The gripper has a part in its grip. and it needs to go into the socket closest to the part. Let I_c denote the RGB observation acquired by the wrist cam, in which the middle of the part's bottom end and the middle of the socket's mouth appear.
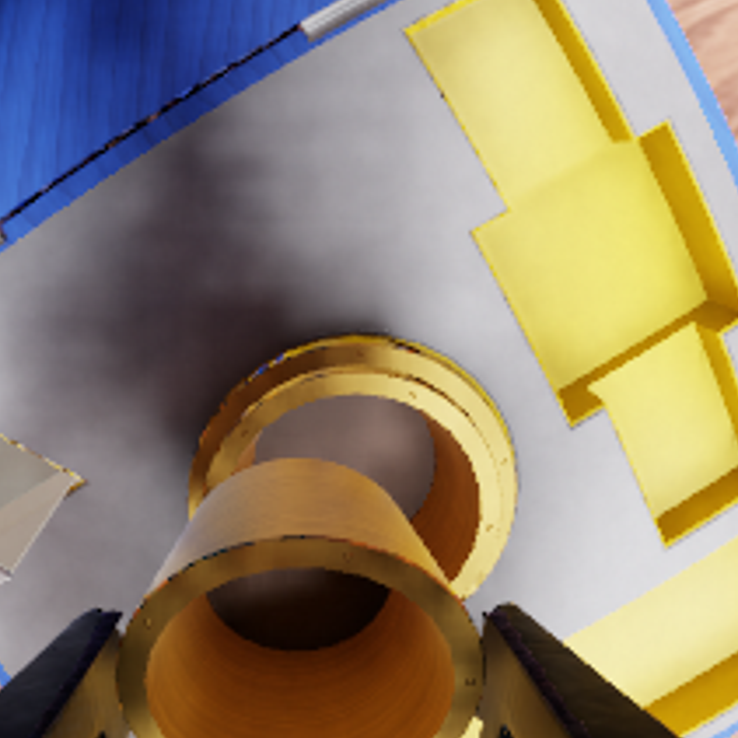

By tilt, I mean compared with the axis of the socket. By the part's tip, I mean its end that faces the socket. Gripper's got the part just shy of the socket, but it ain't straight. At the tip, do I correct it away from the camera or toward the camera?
Away

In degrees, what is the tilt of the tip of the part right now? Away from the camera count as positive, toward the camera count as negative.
-4°

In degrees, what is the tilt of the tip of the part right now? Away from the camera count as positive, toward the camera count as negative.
-4°

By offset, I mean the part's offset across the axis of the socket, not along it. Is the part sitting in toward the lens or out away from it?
in

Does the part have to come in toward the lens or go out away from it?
out

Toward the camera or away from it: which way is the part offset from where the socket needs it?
Toward

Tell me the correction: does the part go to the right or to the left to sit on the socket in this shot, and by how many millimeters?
To the right, 9 millimeters

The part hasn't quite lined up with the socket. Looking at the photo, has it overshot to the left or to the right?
It has overshot to the left.
